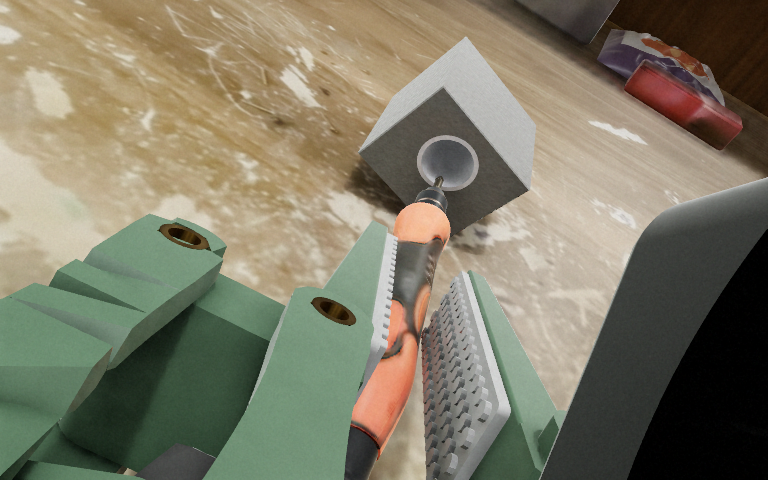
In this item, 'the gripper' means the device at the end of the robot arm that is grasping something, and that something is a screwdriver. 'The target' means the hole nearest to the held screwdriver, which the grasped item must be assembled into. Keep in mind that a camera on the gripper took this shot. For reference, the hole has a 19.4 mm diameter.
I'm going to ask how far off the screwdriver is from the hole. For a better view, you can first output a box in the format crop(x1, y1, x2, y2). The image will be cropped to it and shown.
crop(380, 120, 560, 300)
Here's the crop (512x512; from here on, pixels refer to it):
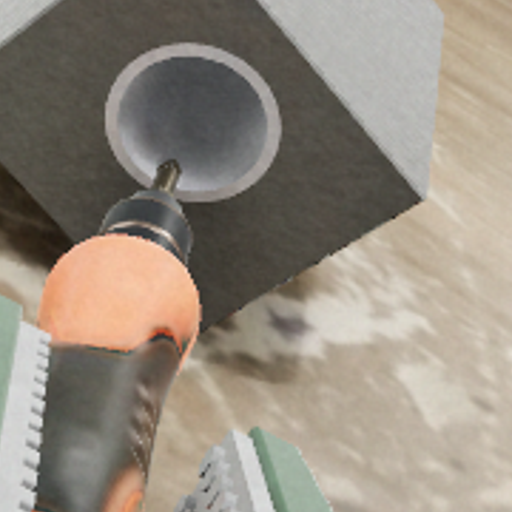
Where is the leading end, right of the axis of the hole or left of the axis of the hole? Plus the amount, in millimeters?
0.8 mm left
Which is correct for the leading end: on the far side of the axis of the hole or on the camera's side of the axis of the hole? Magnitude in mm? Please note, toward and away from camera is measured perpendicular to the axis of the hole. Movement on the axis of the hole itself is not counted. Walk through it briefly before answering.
Leading end at (173, 160), hole at (191, 125)
Gap along the axis ≈ 2.9 mm
Pushed straight in, it lands at (176, 149)
Its miss has a component of 28.1 px away from the camera
Scale that way ≈ 6.83 px/mm
Offset = 28.1 / 6.83 = 4.1 mm
=> 4.1 mm to the far side
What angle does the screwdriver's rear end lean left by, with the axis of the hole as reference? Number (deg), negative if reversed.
0
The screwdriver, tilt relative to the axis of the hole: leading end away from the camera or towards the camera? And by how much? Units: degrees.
1 degree towards
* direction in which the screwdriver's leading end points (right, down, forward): [0.25, -0.58, 0.78]
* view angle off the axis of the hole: 29 degrees
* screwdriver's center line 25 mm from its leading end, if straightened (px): (137, 262)
